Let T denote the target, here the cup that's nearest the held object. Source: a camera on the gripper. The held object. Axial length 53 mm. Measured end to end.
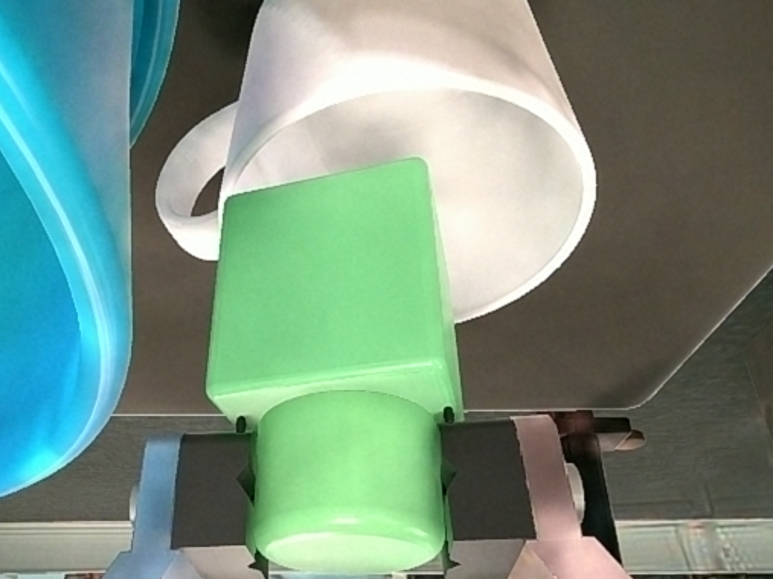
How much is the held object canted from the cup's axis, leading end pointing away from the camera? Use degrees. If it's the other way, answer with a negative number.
1

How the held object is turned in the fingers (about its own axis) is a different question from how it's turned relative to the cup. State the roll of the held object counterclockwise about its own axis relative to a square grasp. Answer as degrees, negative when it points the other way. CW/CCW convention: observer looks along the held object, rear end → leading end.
10

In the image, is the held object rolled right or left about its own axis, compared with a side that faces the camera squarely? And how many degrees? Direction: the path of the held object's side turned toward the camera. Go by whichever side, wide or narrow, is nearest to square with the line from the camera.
left, 13°

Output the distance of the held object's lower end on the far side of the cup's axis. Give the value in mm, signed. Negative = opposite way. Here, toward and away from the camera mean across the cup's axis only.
-3.2

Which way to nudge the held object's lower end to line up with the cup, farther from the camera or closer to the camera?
farther

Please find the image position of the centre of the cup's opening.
(398, 232)

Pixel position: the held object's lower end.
(343, 239)

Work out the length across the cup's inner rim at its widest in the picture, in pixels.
356 px

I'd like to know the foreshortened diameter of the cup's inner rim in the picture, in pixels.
233 px

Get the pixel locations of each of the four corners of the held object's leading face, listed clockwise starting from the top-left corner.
(220, 193), (426, 149), (449, 279), (283, 305)

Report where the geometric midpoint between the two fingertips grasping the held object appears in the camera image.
(345, 442)

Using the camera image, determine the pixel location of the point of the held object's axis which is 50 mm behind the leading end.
(347, 534)

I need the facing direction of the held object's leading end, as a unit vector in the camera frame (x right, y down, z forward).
[0.03, -0.87, 0.49]

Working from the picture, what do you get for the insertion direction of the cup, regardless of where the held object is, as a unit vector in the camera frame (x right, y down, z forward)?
[0.01, -0.88, 0.47]

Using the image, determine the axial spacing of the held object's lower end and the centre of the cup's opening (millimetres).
3.2 mm

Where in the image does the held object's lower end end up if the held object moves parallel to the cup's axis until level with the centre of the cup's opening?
(343, 224)

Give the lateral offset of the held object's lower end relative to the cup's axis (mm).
9.8 mm
